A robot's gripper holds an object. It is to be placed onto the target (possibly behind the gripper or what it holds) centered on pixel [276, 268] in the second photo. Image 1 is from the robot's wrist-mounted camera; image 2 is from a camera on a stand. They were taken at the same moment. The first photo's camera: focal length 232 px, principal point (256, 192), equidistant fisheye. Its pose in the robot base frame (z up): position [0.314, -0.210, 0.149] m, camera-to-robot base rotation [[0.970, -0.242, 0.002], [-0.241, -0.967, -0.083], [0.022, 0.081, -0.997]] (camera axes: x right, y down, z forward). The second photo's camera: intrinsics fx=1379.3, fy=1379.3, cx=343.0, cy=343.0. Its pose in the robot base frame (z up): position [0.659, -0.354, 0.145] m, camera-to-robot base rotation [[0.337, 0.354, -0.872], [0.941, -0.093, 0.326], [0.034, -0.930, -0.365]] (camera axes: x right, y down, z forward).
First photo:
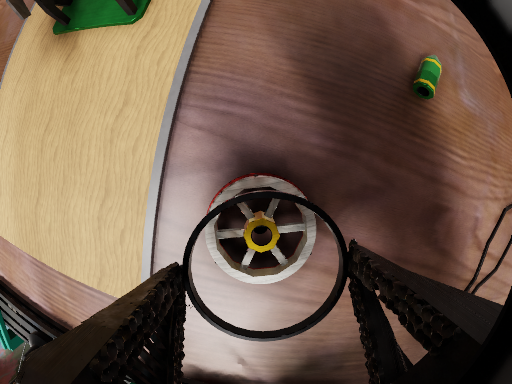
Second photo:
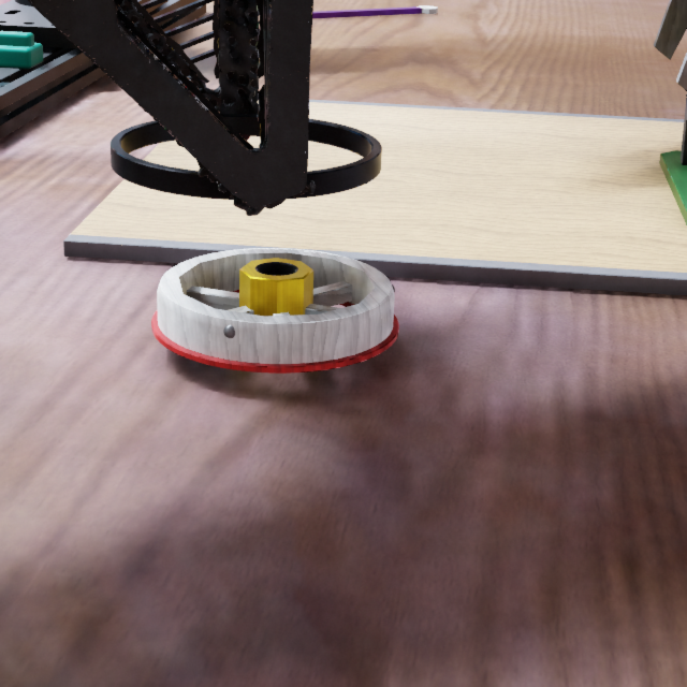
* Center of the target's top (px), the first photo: (261, 236)
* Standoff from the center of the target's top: 29.7 mm
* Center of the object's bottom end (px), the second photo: (246, 164)
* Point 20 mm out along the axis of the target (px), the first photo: (263, 247)
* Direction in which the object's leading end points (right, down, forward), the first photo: [-0.02, -0.08, 1.00]
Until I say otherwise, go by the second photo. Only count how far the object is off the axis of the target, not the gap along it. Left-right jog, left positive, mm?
-8.3 mm
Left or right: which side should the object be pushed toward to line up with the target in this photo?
right
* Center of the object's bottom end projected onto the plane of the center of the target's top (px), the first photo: (262, 250)
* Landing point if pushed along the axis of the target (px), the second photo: (246, 269)
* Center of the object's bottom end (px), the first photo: (266, 272)
